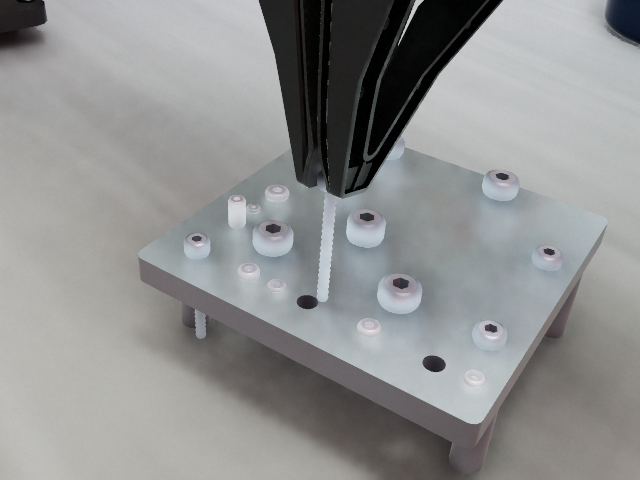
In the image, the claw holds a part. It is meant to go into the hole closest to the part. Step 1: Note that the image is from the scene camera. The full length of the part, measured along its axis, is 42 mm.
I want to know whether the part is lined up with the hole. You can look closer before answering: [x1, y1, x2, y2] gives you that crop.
[250, 170, 400, 320]
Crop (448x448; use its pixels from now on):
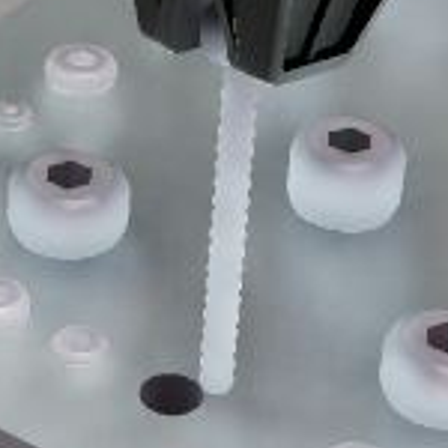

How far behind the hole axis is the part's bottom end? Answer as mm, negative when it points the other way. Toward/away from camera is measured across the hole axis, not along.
0

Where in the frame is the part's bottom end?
[215, 385]

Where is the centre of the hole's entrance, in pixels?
[171, 394]

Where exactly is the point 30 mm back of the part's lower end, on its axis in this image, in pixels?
[237, 118]

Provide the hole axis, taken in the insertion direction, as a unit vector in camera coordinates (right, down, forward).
[-0.06, 0.81, 0.58]

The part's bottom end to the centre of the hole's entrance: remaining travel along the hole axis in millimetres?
2 mm

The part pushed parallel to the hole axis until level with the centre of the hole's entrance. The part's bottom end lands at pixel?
[214, 398]
